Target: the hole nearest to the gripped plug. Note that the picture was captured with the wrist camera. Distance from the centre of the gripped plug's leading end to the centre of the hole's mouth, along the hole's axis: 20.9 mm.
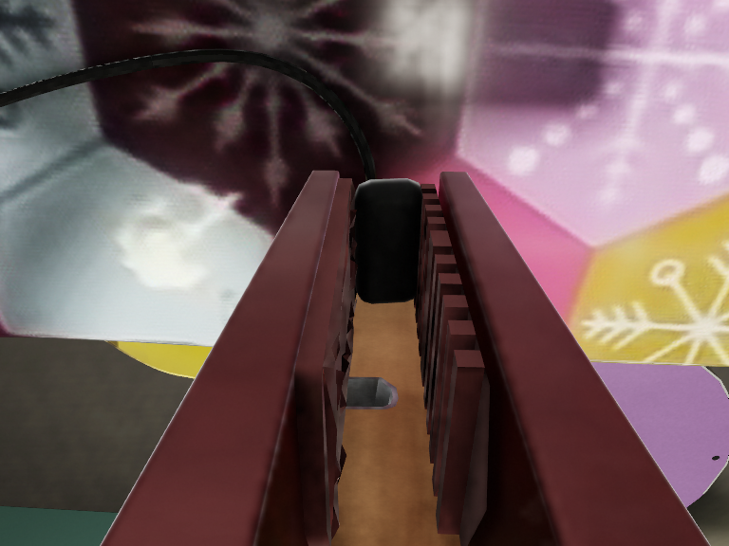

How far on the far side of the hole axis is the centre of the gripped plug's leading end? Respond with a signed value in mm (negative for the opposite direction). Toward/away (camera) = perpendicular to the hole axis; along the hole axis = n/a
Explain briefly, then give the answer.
Leading end at (386, 298), hole at (362, 392)
Gap along the axis ≈ 20.9 mm
Pushed straight in, it lands at (372, 392)
Its miss has a component of 1.2 px to the far side
Scale that way ≈ 3.97 px/mm
Offset = 1.2 / 3.97 = 0.3 mm
Answer: 0.3

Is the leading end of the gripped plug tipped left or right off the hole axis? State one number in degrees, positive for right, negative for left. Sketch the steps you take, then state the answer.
Leading end at (386, 298)
10 mm back along its center line: (388, 243)
If it were straight, that would be at (395, 243)
The difference has a component of 6.8 px left
At about 6.69 px/mm, that's 6.8 / 6.69 = 1.0 mm
Its rear end leans asin(1.0 / 10) = 6° that way, so its leading end points right
Answer: 6

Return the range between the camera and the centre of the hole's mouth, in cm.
9.4 cm

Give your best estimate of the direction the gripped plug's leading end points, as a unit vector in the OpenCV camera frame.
[0.00, 0.85, 0.52]

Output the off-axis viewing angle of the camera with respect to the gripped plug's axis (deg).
56 degrees

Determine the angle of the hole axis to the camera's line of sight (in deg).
45 degrees

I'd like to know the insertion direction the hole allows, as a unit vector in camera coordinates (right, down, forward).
[-0.10, 0.85, 0.52]
